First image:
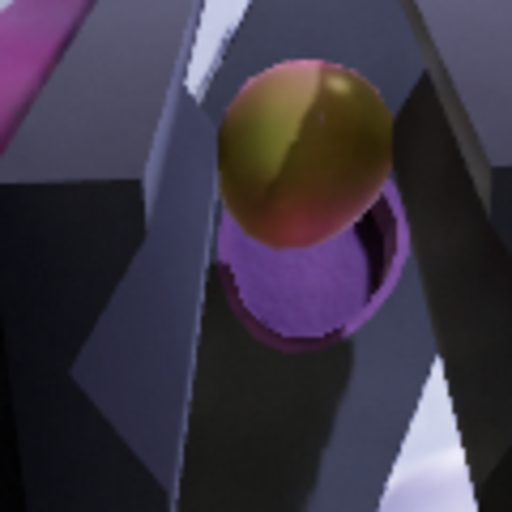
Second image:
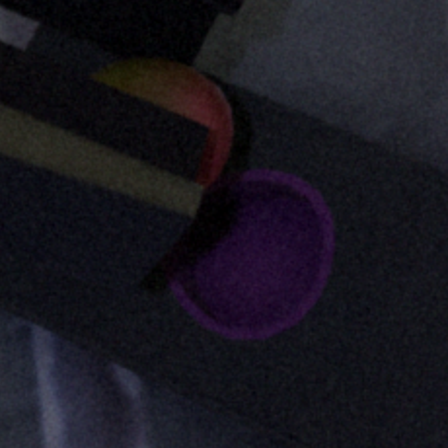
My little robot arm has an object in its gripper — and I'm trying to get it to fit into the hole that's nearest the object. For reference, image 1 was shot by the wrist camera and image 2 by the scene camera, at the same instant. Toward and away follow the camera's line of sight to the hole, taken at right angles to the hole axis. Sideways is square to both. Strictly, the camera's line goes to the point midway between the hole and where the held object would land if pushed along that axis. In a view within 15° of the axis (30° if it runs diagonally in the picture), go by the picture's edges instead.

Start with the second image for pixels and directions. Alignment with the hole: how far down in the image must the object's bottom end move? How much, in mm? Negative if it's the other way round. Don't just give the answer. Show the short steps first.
Leading end at [157, 139], hole at [244, 253]
Gap along the axis ≈ 22.2 mm
Pushed straight in, it lands at [250, 209]
Its miss has a component of 38.6 px up in the image
Scale that way ≈ 8.25 px/mm
Offset = 38.6 / 8.25 = 4.7 mm
=> 4.7
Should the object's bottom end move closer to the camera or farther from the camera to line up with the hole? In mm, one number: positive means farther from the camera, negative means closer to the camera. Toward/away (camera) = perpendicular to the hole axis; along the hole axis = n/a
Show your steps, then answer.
The second image: leading end at [157, 139], hole at [244, 253]
The first image: leading end at [300, 169], hole at [314, 248]
Let g be the gap along the axis, d the offset away from the second image's camera, and s the offset downward in the second image
s ≈ -4.7 mm
In the second image it looks 15.9 mm out along the axis: 0.6 g + 0.8 d + 0.01 s = 15.9
In the first image it looks 6.0 mm out along the axis: 0.39 g - 0.92 d - 0.07 s = 6.0
Solving: g = 22.2 mm, d = 3.3 mm
=> -3.3
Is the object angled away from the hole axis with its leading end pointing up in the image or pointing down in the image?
Down
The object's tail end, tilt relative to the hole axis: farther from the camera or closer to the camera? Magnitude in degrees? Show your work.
If it were straight, the object would be seen about 39° from end-on
It's seen about 32° from end-on
Its tail end leans 39 - 32 = 7° closer to the camera, so its leading end points farther from the camera
=> Closer, 7°
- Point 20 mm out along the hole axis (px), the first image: [352, 180]
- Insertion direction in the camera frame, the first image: [-0.16, 0.28, 0.94]
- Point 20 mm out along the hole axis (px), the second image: [160, 192]
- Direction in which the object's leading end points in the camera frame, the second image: [0.26, 0.33, 0.91]
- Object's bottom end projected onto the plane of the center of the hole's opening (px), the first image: [264, 246]
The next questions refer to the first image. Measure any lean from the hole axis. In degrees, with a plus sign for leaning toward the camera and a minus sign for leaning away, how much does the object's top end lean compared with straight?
-8°
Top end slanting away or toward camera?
away
